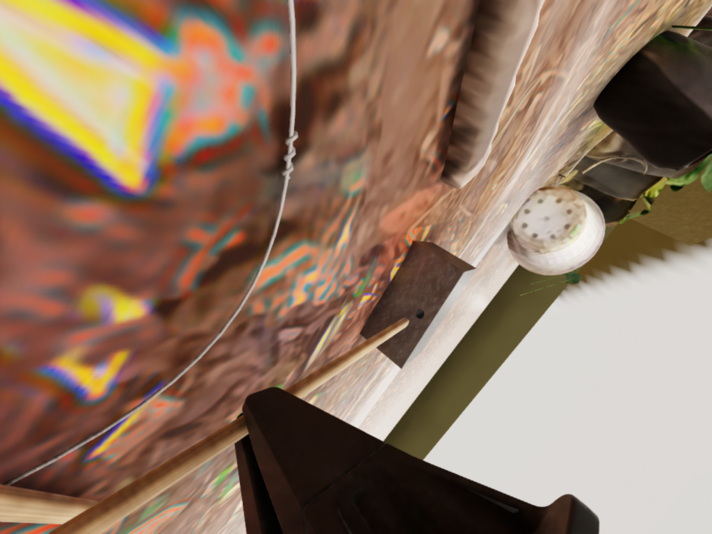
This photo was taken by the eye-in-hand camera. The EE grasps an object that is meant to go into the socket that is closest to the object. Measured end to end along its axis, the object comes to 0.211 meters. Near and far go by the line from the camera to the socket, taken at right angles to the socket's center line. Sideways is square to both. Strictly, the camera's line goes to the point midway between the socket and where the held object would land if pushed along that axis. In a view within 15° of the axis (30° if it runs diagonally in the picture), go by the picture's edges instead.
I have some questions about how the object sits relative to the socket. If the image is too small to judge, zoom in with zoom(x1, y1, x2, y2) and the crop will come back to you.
zoom(350, 270, 450, 370)
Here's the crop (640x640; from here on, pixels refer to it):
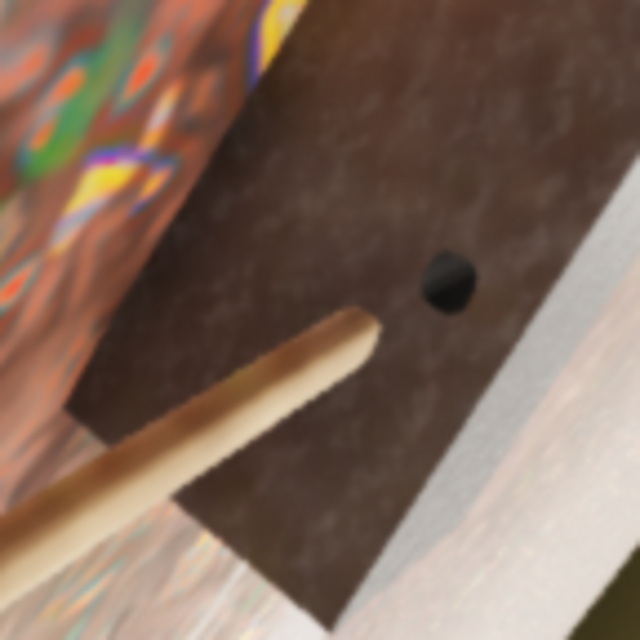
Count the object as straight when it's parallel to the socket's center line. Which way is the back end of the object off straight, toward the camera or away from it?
Away from the camera, by 1.6°.
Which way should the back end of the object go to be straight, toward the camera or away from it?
Toward the camera, by 1.6°.
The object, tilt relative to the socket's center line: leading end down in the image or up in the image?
up
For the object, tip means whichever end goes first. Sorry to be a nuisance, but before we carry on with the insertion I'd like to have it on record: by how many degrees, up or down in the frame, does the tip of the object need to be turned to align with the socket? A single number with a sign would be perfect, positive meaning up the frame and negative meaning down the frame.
-2.1°
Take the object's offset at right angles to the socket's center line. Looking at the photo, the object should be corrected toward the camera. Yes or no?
Yes
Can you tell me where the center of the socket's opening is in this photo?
(448, 282)
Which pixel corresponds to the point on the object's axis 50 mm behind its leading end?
(94, 502)
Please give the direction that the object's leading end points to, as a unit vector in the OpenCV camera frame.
[0.52, -0.09, 0.85]
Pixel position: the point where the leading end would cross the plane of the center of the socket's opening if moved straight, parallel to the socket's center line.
(396, 311)
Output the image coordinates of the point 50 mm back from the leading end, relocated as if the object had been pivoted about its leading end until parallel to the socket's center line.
(95, 471)
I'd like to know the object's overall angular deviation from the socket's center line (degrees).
2.6 degrees
